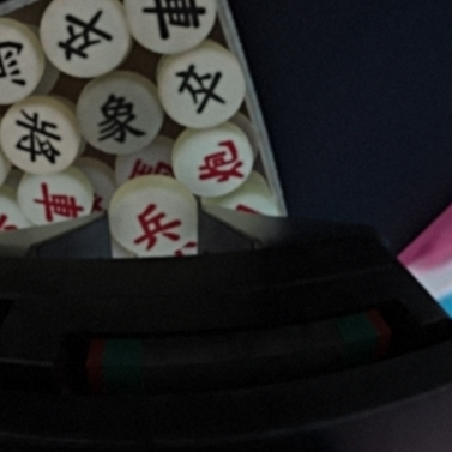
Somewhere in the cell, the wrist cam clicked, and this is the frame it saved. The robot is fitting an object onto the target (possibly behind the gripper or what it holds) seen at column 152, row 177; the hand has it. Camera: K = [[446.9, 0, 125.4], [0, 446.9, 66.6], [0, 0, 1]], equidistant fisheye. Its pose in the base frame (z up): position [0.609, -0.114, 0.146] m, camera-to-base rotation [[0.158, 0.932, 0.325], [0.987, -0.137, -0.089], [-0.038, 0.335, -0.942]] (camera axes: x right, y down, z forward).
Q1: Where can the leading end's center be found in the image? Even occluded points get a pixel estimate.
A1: (153, 207)
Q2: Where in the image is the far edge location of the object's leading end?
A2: (154, 238)
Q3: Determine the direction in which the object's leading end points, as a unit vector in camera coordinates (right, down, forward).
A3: [0.05, -0.34, 0.94]
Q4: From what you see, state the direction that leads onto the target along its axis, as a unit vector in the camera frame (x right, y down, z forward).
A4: [0.04, -0.33, 0.94]
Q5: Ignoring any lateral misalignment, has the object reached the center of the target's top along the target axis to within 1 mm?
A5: no
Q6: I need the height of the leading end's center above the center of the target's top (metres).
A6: 0.021 m
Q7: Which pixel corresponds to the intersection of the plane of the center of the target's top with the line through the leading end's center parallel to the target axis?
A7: (152, 171)
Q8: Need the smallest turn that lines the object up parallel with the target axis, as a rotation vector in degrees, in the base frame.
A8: [-1, 0, 0]
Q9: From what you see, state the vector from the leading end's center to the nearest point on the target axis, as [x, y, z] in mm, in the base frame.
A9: [2.7, -0.5, 0.0]
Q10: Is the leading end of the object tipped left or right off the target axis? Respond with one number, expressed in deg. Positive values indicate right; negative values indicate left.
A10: 1
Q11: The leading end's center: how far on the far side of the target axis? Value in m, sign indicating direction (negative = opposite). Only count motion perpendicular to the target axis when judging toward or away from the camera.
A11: -0.003
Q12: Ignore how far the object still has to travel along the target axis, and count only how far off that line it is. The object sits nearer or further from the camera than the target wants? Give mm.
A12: Nearer, 3 mm.
